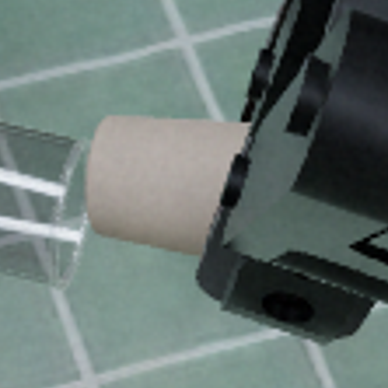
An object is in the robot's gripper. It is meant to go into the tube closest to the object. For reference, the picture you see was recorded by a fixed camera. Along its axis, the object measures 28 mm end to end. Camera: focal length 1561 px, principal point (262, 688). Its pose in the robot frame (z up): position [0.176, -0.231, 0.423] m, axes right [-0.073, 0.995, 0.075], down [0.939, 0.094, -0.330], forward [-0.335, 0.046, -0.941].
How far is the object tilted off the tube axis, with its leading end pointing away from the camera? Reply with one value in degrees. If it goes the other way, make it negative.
7

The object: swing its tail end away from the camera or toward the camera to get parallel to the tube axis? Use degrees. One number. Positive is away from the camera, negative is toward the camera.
7

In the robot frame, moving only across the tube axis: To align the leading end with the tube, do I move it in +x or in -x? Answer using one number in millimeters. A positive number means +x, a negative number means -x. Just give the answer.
6.5

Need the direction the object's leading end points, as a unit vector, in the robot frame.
[-0.14, -0.98, -0.15]

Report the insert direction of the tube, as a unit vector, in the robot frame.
[-0.14, -0.99, -0.01]

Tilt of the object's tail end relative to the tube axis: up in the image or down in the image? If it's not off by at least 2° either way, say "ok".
up

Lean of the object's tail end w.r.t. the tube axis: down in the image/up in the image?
up

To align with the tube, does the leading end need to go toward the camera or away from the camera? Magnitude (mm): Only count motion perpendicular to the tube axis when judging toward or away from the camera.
Hard to tell from this view: somewhere between 10.0 mm toward and 1.0 mm away. A closer look or another angle would help.

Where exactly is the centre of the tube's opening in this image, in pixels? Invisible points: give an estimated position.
(77, 216)

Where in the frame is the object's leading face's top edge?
(108, 114)

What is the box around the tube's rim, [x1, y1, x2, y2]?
[59, 149, 93, 281]

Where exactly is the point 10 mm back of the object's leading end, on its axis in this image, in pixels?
(174, 185)

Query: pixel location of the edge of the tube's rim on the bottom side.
(65, 282)

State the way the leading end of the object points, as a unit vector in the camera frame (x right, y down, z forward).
[-0.97, -0.18, 0.15]

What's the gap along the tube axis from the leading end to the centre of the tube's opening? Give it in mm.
1.7 mm

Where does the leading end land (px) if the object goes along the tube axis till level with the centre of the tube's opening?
(89, 172)
